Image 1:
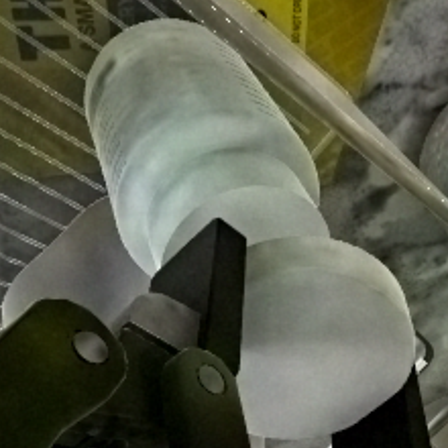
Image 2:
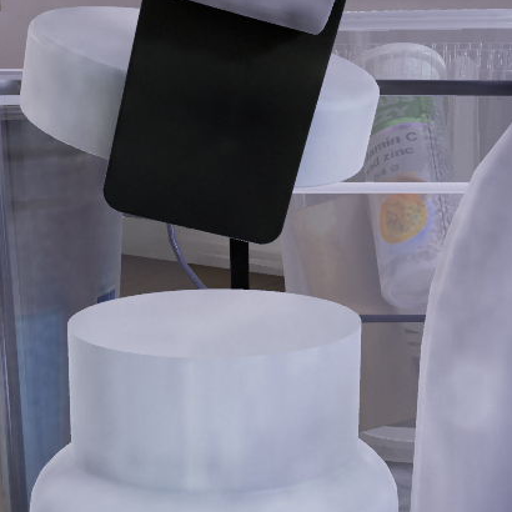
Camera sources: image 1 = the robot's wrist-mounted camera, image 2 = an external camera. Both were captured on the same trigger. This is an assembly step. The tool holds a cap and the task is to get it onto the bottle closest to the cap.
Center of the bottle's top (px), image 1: (249, 264)
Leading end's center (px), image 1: (296, 328)
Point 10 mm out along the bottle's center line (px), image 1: (262, 289)
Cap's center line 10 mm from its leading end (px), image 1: (300, 361)
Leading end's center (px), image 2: (194, 129)
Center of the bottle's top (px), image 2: (215, 318)
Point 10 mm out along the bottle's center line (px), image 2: (213, 247)
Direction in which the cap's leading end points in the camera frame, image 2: [-0.19, 0.89, 0.41]
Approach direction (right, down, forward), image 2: [0.01, 0.97, 0.26]
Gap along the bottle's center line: 25.9 mm
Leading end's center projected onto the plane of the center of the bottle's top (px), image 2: (199, 316)
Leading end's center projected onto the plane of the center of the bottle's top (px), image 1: (260, 260)
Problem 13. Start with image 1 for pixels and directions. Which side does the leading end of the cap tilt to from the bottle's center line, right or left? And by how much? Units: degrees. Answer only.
14° right
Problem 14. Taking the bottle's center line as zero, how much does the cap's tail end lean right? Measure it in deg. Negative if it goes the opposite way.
-14
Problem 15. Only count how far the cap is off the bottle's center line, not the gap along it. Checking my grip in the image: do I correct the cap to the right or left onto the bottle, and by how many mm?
Left, 2.7 mm
